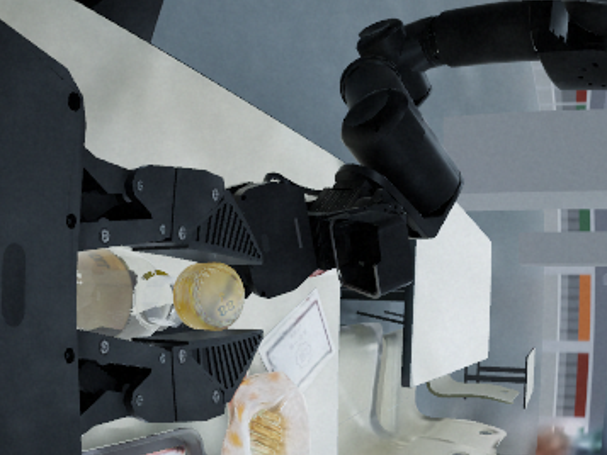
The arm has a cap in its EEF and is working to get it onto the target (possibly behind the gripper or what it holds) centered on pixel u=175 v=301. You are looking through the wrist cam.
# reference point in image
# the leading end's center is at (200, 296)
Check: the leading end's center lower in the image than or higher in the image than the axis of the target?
higher

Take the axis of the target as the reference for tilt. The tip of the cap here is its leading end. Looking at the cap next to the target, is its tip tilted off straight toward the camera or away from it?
Its tip is tilted off away from the camera.

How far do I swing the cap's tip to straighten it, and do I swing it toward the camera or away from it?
12.0°, toward the camera

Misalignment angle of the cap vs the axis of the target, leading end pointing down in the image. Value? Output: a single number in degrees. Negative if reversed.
0.2

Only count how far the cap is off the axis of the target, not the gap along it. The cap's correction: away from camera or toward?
Away from the camera.

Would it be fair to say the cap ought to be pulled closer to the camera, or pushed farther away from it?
pushed
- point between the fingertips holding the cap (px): (235, 296)
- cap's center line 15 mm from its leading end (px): (218, 296)
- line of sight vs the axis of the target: 42.1 degrees
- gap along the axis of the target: 22.6 mm
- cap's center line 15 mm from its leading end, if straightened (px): (223, 296)
